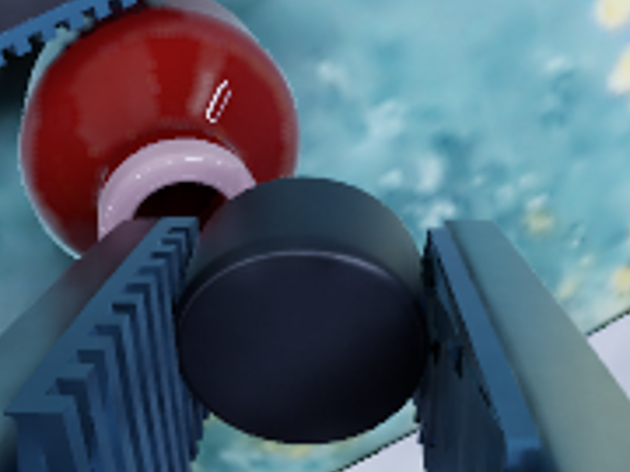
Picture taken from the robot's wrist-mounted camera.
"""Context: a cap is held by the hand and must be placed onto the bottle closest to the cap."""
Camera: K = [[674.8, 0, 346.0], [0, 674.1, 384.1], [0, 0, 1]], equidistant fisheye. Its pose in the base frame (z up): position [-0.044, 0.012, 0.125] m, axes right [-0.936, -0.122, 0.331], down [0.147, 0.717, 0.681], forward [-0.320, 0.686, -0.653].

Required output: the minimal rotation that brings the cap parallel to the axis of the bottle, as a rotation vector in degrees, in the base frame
[-2, -20, 0]
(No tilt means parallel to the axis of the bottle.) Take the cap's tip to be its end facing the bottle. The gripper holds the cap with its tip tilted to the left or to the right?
The tip is tilted to the right.
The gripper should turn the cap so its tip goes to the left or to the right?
So the tip goes to the left.
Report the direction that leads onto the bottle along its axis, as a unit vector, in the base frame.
[0.00, 0.00, -1.00]
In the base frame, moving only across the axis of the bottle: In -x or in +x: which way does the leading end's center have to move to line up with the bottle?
+x
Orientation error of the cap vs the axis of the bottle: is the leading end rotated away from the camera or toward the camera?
Away
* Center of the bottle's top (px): [184, 234]
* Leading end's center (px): [306, 281]
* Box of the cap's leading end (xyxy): [192, 174, 421, 369]
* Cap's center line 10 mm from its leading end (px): [300, 335]
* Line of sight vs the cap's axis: 32.8°
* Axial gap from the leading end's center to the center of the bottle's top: 15.5 mm
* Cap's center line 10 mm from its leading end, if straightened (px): [335, 337]
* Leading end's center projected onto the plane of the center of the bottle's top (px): [272, 213]
